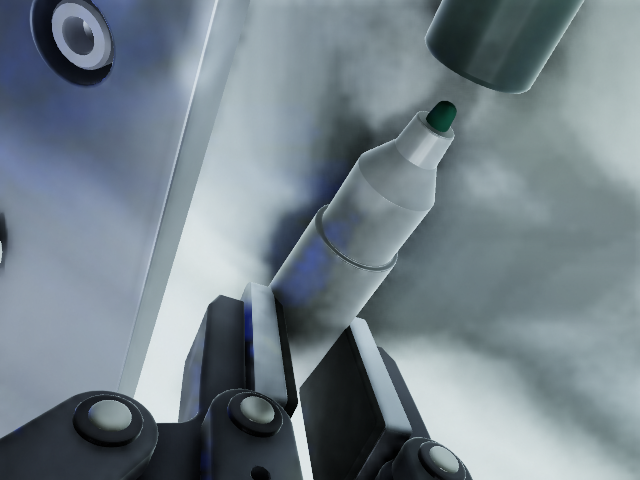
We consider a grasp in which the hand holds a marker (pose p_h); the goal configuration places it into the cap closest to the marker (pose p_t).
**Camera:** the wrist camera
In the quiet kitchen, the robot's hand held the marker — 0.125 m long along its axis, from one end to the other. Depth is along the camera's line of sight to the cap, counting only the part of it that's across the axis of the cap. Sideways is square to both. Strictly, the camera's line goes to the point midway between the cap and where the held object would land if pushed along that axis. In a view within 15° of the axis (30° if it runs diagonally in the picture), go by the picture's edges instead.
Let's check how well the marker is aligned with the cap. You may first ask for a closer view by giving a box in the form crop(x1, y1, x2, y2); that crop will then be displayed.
crop(320, 0, 640, 320)
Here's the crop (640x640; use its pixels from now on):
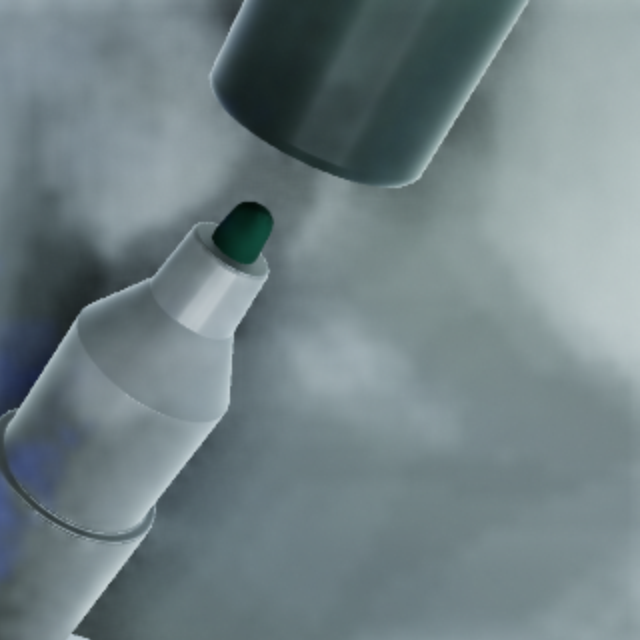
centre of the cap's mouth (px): (312, 127)
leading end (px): (261, 207)
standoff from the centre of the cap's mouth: 7.0 mm
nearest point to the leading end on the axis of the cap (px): (268, 210)
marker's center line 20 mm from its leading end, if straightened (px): (155, 405)

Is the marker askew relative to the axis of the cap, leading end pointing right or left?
right

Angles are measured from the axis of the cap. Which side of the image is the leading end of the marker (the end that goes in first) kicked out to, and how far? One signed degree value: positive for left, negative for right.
-7°
